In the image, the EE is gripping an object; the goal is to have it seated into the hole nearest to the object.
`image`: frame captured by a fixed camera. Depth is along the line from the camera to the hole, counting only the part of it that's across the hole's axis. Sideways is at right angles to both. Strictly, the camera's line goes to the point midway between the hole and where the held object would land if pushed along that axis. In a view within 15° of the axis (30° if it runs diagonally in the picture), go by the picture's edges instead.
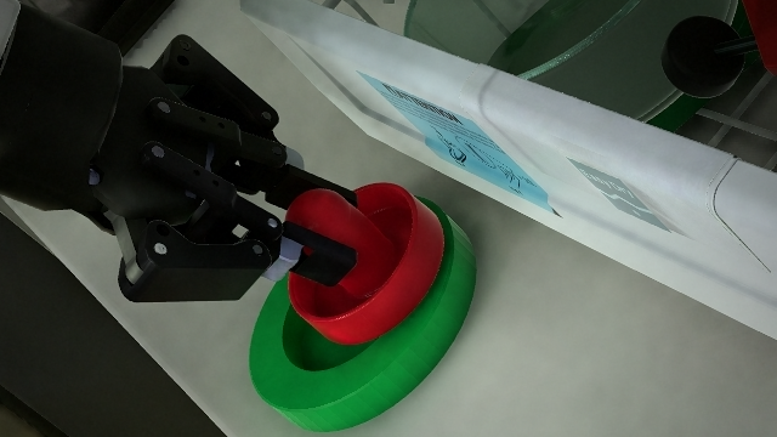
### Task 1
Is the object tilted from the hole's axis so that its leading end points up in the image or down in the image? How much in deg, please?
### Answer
up, 2°
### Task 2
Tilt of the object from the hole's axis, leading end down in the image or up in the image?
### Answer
up
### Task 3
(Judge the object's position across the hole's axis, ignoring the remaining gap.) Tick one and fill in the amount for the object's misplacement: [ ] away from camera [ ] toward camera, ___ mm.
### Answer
Toward camera, 9.2 mm
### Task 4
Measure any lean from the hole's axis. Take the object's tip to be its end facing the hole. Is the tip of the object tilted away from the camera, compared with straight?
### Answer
Yes
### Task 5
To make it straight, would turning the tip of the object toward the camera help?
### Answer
Yes
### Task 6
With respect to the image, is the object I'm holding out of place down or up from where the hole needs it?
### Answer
up
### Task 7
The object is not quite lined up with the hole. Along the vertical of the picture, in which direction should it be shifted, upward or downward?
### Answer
Downward
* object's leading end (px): (378, 274)
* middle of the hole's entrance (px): (347, 299)
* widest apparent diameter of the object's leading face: 165 px
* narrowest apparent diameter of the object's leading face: 100 px
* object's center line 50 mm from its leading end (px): (309, 215)
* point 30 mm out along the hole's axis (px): (306, 262)
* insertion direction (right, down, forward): [0.60, 0.58, 0.55]
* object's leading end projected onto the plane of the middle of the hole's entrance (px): (382, 277)
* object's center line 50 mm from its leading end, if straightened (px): (309, 209)
